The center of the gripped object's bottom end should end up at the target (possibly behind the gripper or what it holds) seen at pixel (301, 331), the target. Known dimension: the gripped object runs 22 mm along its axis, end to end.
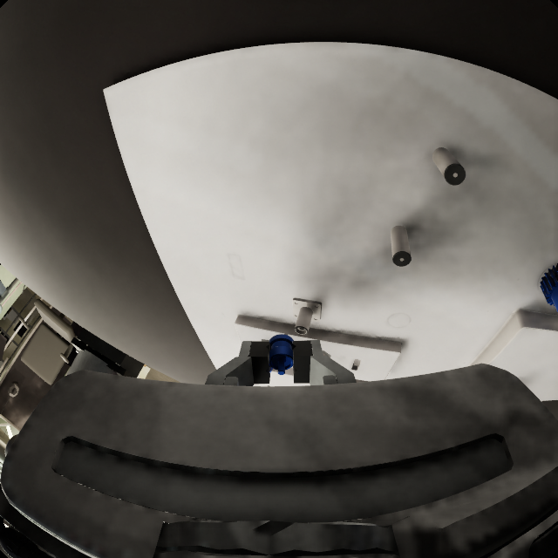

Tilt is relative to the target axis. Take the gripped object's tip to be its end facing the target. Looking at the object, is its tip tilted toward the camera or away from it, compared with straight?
away

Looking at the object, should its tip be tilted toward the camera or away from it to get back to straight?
toward

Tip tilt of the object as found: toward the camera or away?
As found, the tip is tilted 17.1° away from the camera.

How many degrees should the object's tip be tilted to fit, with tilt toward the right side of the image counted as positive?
12.7°

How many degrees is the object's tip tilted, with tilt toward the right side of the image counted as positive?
-12.7°

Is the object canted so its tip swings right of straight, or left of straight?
Left

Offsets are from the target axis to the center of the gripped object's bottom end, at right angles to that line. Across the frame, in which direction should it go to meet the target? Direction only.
right
